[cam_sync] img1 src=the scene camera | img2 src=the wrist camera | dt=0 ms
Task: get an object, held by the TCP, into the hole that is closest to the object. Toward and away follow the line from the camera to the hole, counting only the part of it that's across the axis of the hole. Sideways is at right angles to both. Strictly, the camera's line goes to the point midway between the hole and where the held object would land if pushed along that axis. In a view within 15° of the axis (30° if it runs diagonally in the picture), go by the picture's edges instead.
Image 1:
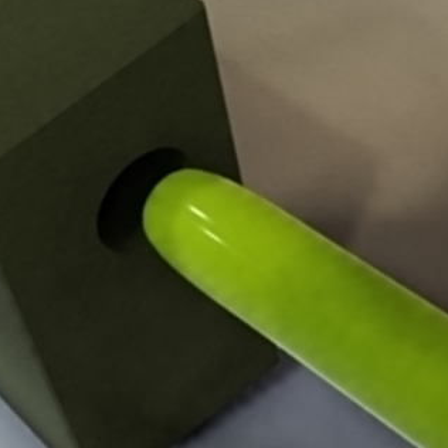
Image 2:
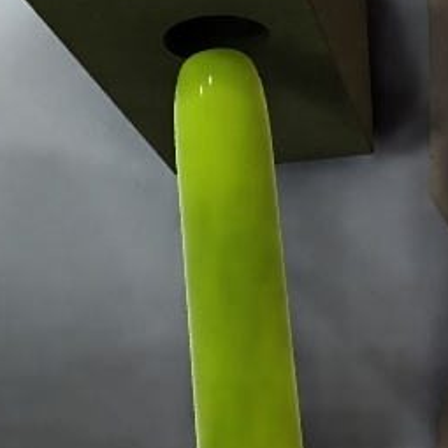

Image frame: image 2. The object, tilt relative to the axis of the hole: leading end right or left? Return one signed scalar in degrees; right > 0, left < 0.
-4
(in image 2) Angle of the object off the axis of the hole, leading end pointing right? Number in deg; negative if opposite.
-4
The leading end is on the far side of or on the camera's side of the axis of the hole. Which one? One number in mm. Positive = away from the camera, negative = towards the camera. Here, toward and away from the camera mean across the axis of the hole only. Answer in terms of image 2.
-2.9
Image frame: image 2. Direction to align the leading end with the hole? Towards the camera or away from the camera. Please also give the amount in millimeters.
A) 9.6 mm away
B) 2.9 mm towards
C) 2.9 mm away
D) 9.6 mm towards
C
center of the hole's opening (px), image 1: [145, 201]
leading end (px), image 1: [166, 200]
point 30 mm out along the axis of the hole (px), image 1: [334, 350]
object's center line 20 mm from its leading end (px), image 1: [302, 291]
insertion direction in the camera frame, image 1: [-0.51, -0.54, 0.67]
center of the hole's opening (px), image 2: [217, 40]
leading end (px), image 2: [216, 60]
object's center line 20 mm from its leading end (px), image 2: [230, 212]
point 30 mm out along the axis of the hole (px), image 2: [222, 267]
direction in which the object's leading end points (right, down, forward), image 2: [-0.09, -0.95, 0.31]
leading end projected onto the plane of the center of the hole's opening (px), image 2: [215, 30]
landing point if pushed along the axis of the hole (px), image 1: [144, 182]
